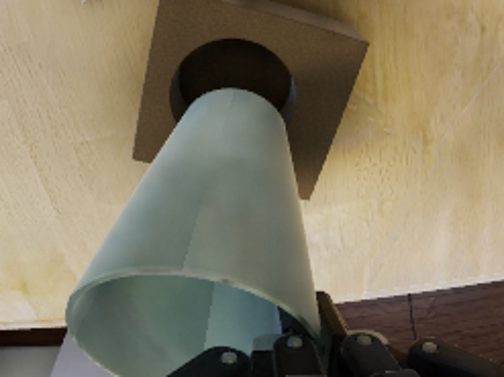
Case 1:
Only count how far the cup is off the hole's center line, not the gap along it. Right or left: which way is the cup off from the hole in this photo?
It's off to the right.

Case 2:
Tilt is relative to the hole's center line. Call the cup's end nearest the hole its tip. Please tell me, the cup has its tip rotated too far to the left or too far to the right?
Too far to the right.

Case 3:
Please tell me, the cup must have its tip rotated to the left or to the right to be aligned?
To the left.

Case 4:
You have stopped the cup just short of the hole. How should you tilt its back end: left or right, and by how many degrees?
Right, 3°

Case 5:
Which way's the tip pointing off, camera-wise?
Toward the camera.

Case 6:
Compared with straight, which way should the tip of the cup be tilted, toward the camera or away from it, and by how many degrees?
Away from the camera, 10°

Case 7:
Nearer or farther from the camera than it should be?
farther
